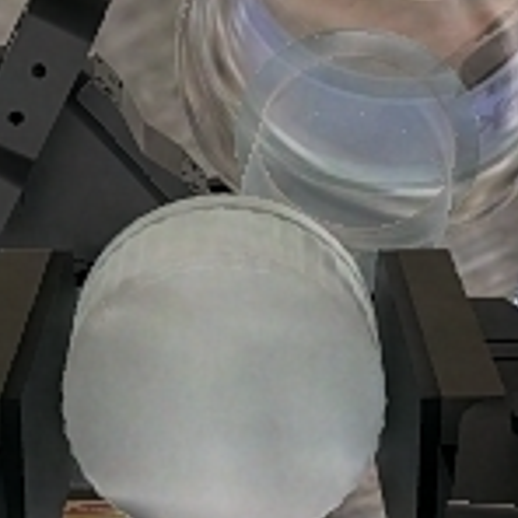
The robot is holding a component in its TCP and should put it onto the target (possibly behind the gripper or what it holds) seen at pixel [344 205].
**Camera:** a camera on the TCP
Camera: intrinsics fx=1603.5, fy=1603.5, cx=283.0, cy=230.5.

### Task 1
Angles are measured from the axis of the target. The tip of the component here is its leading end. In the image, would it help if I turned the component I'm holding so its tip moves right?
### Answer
Yes
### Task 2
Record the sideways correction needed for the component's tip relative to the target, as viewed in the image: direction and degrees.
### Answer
Right, 5°
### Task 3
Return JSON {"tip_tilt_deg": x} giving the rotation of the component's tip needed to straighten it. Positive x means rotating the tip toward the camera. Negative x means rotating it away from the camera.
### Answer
{"tip_tilt_deg": 12}
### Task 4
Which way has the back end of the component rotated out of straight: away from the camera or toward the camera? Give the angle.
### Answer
Toward the camera, 12°
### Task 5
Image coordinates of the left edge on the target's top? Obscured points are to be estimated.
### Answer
(240, 181)
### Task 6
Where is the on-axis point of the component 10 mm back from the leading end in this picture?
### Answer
(223, 381)
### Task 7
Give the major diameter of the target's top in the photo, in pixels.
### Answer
211
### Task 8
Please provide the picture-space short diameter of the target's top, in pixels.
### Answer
182
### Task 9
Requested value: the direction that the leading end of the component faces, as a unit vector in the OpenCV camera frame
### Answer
[-0.01, -0.33, 0.94]
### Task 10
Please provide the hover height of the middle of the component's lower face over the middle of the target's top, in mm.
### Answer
33.8
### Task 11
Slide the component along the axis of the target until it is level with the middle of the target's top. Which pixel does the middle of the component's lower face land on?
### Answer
(269, 183)
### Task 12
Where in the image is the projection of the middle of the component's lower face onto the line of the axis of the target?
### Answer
(314, 365)
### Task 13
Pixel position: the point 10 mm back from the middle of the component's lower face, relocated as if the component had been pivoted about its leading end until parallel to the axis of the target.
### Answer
(209, 397)
